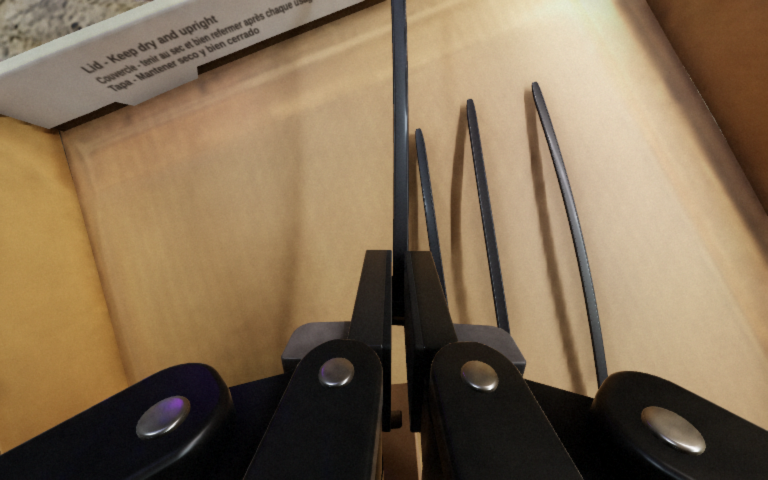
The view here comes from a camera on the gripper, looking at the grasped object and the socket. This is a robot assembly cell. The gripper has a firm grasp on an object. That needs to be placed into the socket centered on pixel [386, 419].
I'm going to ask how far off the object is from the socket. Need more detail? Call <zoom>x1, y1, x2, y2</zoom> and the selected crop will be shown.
<zoom>250, 110, 580, 440</zoom>
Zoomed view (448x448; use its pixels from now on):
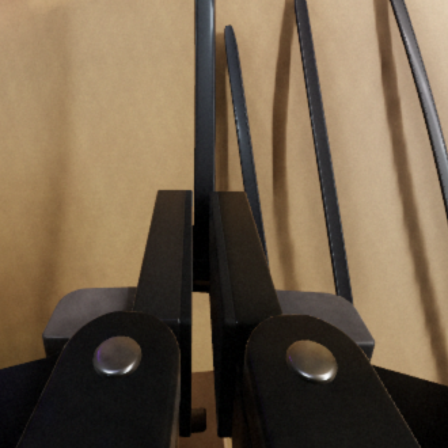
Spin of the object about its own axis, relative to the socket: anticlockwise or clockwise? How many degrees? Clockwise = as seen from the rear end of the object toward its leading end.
Clockwise, 10°
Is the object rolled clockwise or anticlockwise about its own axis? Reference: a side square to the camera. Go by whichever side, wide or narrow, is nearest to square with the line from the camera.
Clockwise
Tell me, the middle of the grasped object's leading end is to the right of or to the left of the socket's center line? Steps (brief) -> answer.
Leading end at (202, 291), socket at (185, 420)
Gap along the axis ≈ 28.9 mm
Pushed straight in, it lands at (218, 415)
Its miss has a component of 32.8 px to the right
Scale that way ≈ 4.53 px/mm
Offset = 32.8 / 4.53 = 7.2 mm
=> Right
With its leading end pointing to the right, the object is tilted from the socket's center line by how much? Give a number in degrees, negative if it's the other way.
-6
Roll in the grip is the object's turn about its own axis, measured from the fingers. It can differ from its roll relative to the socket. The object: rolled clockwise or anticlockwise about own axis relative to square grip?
Clockwise
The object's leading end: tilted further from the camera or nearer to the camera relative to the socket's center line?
Nearer
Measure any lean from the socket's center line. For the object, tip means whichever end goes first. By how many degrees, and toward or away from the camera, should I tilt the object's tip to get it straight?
8 degrees, away from the camera.
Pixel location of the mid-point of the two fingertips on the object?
(200, 233)
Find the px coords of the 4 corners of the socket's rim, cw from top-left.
(166, 410), (206, 407), (206, 431), (163, 435)
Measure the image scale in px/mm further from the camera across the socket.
3.5
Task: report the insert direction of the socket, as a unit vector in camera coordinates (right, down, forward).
[0.12, 0.99, 0.11]
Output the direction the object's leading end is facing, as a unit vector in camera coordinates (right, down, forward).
[0.02, 1.00, -0.04]
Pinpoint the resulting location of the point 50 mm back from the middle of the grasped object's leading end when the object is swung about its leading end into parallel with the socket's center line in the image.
(173, 50)
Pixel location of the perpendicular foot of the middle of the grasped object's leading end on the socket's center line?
(169, 296)
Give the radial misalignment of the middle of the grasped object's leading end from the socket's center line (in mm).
7.3 mm
